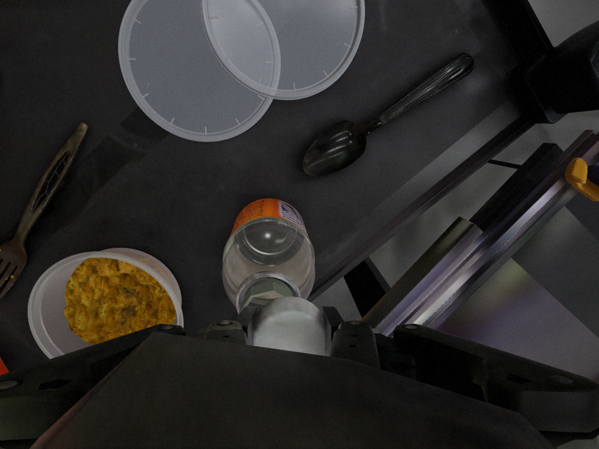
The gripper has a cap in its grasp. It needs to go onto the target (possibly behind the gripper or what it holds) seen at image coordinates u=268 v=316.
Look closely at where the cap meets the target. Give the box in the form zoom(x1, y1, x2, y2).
zoom(220, 240, 370, 390)
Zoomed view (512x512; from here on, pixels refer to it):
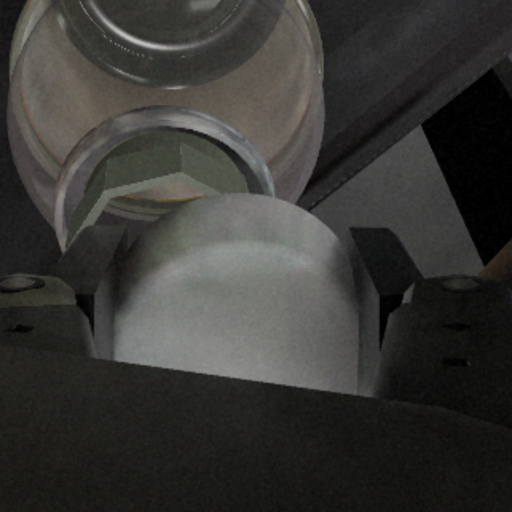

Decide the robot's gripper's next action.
Move the cap 9.9 mm left and 1.9 mm closer to the camera. Then push it straight on.

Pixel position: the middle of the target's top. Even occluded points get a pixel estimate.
x=165, y=262

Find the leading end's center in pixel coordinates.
x=236, y=304

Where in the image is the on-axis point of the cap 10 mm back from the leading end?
x=238, y=347

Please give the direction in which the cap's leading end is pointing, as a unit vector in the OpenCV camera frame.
[-0.05, -0.28, 0.96]

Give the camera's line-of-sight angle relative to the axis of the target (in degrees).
31°

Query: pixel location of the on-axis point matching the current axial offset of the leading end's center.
x=165, y=295

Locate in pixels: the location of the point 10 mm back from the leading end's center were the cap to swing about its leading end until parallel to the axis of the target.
x=240, y=347

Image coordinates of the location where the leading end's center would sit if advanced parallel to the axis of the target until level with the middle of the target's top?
x=234, y=271
